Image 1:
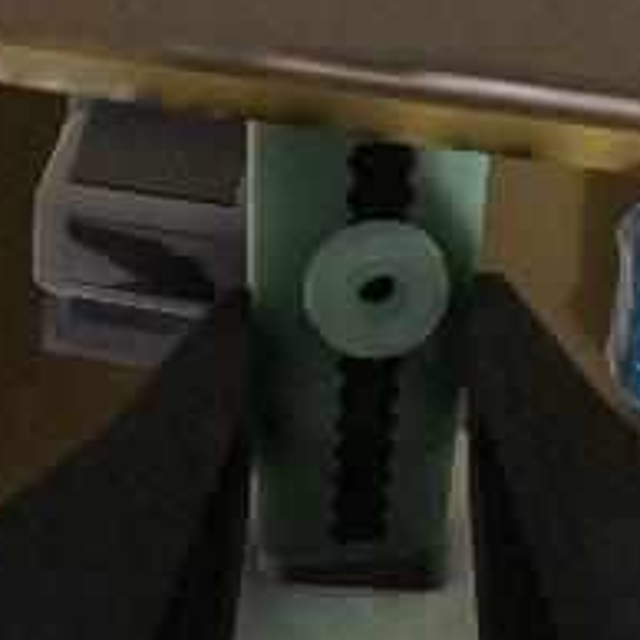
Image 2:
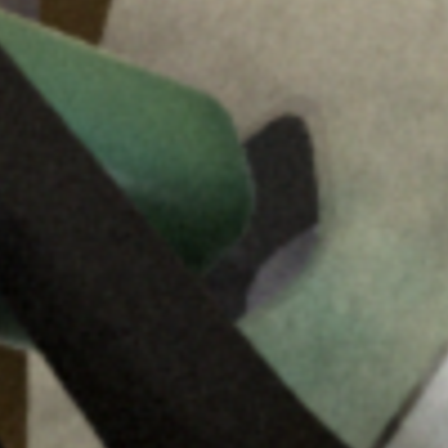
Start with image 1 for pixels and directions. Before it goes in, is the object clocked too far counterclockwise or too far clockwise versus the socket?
counterclockwise
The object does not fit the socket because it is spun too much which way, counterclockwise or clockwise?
counterclockwise
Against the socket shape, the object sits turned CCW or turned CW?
CCW
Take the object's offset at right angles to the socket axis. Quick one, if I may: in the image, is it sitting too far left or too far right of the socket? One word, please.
left
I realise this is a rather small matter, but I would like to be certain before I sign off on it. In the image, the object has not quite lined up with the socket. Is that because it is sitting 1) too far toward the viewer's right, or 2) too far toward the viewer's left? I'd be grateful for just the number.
2
